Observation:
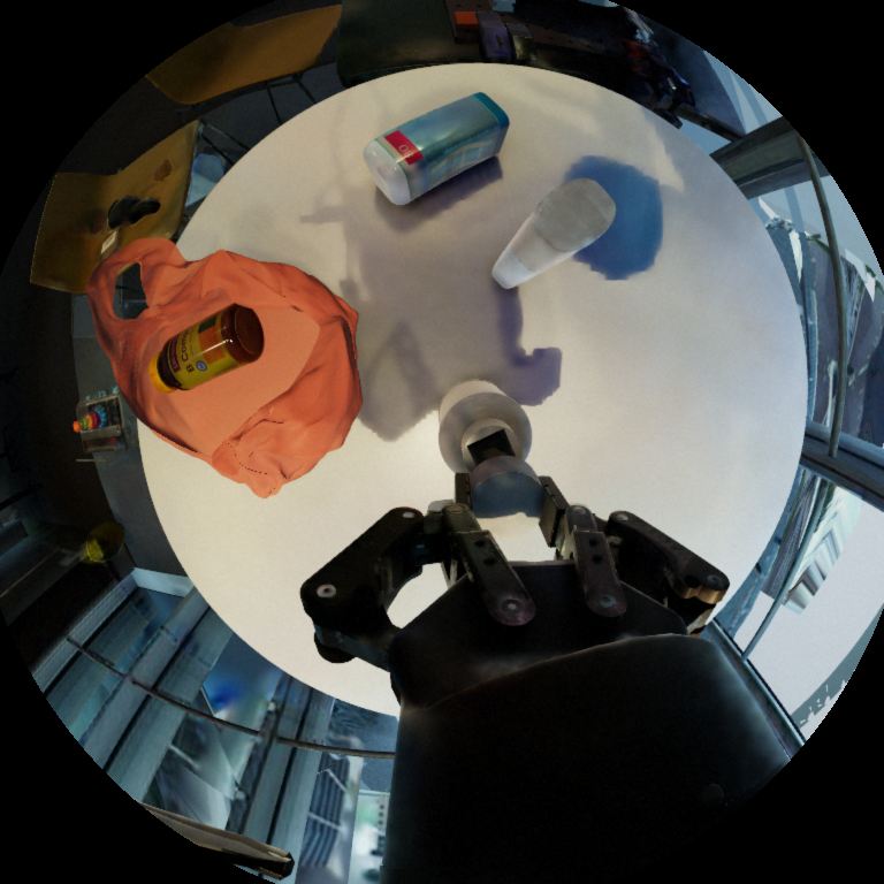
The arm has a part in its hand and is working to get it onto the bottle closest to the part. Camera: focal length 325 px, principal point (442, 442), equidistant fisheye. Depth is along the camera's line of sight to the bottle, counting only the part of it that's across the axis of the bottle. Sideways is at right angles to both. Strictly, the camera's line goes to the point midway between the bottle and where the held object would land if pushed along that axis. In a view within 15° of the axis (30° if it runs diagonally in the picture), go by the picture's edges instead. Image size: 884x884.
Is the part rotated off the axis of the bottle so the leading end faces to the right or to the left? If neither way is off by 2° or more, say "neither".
Right
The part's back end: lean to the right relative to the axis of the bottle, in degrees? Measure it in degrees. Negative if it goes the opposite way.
-5
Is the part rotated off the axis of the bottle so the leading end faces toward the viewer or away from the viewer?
Toward
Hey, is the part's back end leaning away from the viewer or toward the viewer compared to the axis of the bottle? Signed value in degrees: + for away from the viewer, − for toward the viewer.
3
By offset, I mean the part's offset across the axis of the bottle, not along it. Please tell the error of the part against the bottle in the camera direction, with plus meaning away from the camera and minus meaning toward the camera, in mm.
+18.2 mm
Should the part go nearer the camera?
Yes
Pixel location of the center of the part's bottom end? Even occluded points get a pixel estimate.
(502, 488)
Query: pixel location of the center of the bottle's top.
(493, 454)
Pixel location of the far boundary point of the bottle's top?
(503, 479)
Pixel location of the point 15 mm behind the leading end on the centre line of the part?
(506, 503)
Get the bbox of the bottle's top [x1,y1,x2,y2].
[463, 425, 522, 481]
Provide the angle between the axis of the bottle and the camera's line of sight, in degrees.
22°
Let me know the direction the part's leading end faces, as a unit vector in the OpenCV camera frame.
[0.04, -0.38, 0.92]
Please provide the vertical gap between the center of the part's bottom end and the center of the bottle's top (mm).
4.0 mm
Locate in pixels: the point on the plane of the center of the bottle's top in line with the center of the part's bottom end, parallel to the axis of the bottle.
(501, 484)
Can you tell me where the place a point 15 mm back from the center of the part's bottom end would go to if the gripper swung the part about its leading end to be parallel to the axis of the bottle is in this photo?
(507, 501)
